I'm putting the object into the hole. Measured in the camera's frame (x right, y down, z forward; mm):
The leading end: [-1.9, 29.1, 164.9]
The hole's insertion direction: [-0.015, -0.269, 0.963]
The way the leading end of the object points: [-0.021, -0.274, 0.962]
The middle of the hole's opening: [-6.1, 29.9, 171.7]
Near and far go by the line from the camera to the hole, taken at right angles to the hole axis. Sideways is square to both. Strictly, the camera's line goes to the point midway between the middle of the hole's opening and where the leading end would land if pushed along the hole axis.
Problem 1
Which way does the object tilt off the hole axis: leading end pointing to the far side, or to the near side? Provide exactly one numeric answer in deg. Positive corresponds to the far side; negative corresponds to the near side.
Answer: 0
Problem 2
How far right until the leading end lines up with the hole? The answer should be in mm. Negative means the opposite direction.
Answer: -4.0
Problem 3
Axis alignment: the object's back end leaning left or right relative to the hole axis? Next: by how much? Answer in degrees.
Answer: 0°
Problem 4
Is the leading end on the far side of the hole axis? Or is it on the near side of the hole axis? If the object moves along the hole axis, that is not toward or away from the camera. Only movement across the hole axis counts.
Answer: Near side
